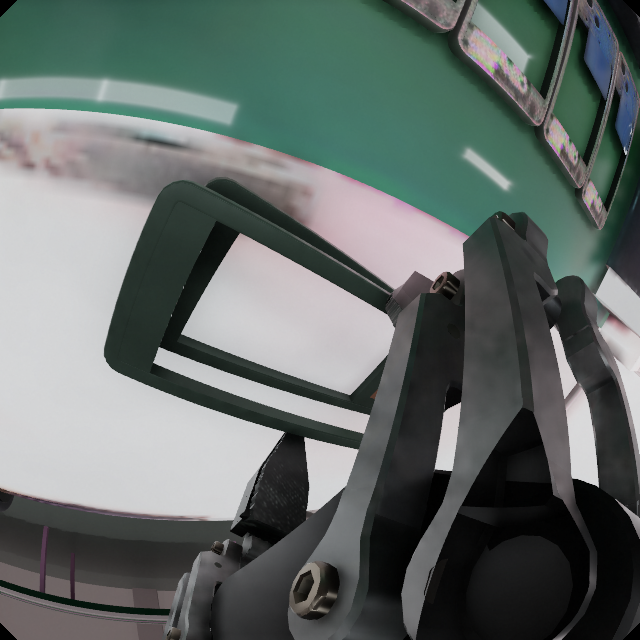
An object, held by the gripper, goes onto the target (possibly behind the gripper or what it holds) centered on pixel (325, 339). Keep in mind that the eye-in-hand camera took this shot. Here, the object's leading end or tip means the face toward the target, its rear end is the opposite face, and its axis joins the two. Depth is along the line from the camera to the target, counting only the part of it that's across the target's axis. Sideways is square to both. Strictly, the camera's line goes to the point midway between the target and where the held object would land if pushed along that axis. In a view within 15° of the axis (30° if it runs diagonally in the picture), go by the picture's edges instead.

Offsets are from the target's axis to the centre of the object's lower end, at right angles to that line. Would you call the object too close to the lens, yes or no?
Yes

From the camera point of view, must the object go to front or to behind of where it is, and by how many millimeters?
To behind, 8.5 mm

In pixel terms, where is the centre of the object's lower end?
[321, 360]

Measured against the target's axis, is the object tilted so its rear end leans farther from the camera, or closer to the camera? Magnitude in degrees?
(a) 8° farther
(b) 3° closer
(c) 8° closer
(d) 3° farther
c

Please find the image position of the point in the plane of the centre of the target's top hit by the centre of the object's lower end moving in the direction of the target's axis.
[308, 333]

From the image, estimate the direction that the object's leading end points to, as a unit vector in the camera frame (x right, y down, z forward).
[-0.23, -0.45, 0.86]

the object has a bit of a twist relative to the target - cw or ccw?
ccw

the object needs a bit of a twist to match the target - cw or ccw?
cw

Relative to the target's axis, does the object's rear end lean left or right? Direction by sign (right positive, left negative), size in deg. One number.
-2

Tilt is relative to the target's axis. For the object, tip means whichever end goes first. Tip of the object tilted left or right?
Right

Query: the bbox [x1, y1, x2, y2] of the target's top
[128, 168, 456, 418]

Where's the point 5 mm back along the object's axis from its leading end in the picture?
[324, 366]

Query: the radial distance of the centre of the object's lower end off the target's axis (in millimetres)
10.5

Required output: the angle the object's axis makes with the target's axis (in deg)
8
